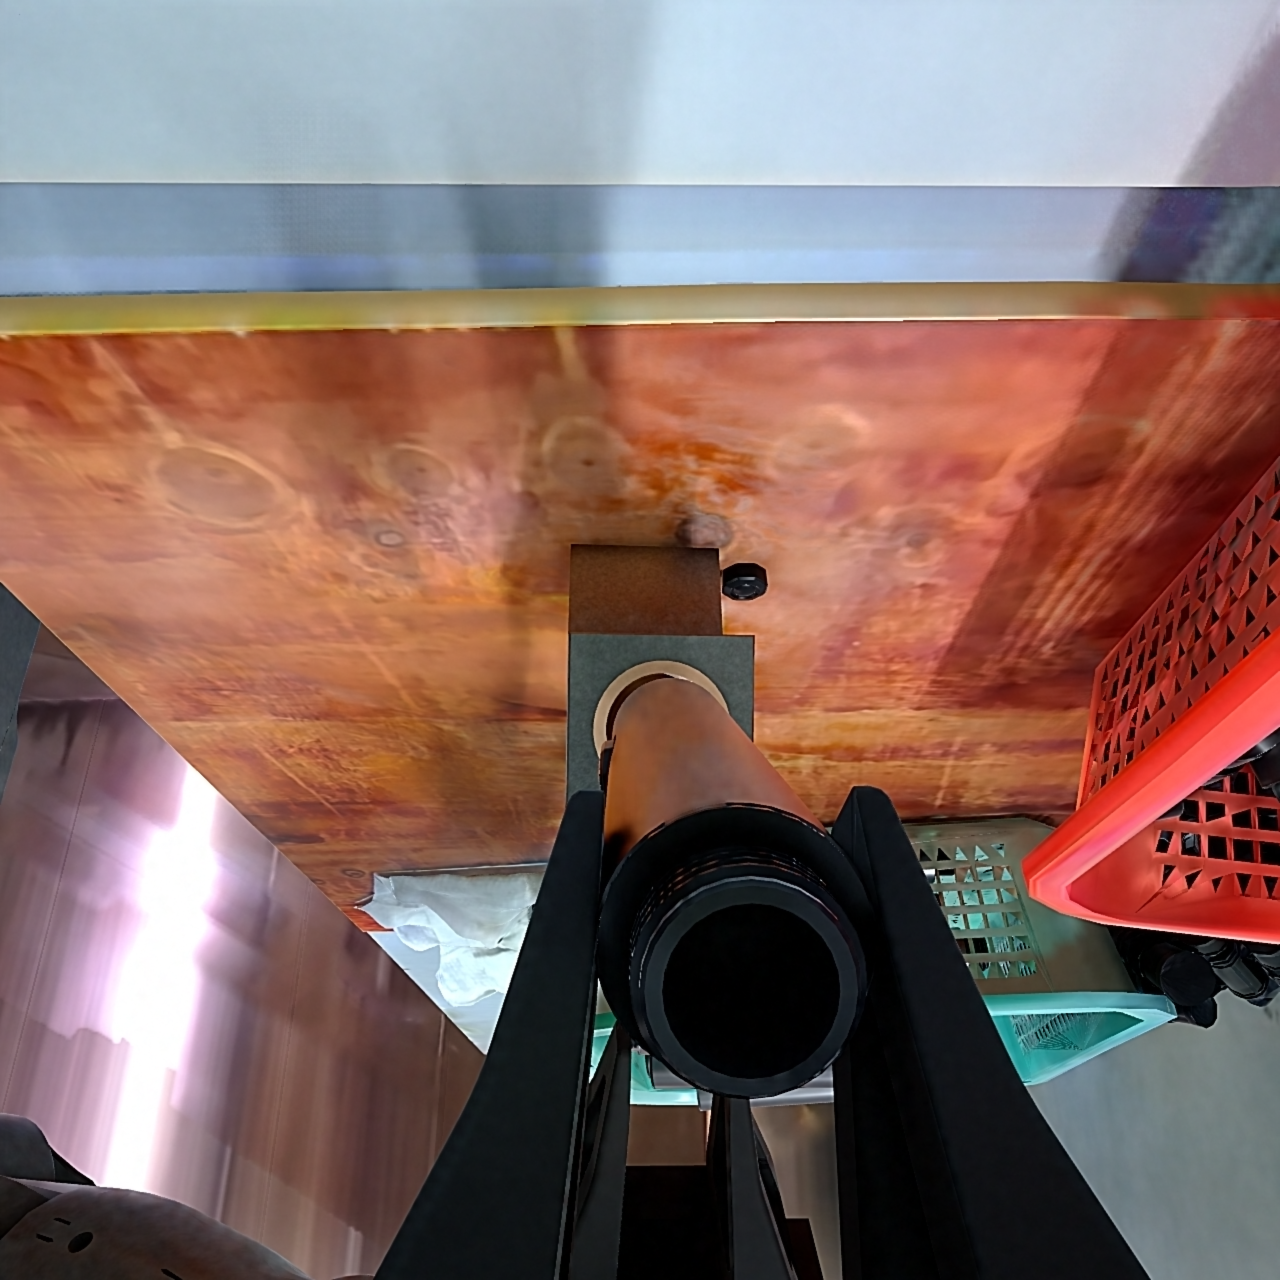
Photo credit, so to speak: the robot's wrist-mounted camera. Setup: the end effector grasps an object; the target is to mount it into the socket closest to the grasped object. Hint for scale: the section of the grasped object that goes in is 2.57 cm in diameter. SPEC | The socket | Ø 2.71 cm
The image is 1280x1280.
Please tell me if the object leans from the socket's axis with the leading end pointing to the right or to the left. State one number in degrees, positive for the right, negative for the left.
3
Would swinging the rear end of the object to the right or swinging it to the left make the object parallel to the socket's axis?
Right
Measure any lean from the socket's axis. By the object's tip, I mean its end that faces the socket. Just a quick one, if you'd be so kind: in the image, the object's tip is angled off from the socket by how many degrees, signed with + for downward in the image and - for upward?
-4°
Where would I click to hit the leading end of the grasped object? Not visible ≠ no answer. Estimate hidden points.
(670, 735)
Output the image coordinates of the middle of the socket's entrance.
(662, 729)
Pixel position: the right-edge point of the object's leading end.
(729, 736)
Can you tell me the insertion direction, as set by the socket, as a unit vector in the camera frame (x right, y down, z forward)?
[-0.07, 0.02, 1.00]
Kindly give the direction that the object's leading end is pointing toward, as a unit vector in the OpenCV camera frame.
[-0.01, -0.05, 1.00]
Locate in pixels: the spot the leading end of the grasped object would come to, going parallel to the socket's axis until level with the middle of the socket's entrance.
(661, 729)
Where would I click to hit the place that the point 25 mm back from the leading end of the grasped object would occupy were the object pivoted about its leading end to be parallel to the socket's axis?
(683, 744)
